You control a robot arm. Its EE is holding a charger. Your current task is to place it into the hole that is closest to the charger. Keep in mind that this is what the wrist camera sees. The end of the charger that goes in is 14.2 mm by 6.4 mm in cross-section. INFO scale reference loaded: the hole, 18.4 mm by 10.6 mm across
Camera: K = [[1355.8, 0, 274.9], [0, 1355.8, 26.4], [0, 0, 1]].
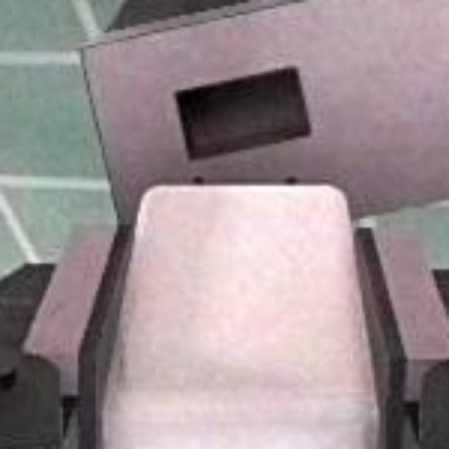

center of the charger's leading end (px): (244, 197)

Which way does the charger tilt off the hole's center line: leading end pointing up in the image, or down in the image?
up

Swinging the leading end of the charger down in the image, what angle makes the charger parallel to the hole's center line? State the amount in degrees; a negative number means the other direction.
13

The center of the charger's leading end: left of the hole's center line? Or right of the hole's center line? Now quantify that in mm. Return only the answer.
right, 1 mm
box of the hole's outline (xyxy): [173, 65, 312, 162]
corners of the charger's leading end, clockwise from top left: (193, 175), (296, 175), (296, 218), (193, 218)

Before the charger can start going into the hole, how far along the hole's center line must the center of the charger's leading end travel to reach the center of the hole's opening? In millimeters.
Unclear when looking along the axis: probably 0 to 19 mm. A look from the side would settle it.

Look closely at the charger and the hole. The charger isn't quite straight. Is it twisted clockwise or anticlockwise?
clockwise

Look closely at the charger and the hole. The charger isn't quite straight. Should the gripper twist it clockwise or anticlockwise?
anticlockwise
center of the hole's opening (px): (242, 113)
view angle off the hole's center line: 8°
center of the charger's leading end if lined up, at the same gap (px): (240, 124)
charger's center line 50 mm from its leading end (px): (242, 398)
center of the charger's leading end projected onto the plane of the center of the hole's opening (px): (246, 183)

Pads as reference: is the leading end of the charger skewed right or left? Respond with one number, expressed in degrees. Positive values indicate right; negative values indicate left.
0
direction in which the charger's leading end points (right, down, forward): [-0.02, -0.29, 0.96]
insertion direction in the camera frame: [0.00, -0.07, 1.00]

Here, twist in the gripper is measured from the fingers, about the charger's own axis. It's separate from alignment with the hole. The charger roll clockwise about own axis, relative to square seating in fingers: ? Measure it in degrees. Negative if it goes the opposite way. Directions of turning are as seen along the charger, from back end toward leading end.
-1

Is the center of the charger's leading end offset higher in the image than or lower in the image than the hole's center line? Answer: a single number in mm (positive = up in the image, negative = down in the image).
-10

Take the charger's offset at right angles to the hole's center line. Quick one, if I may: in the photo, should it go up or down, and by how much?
Up, 10 mm
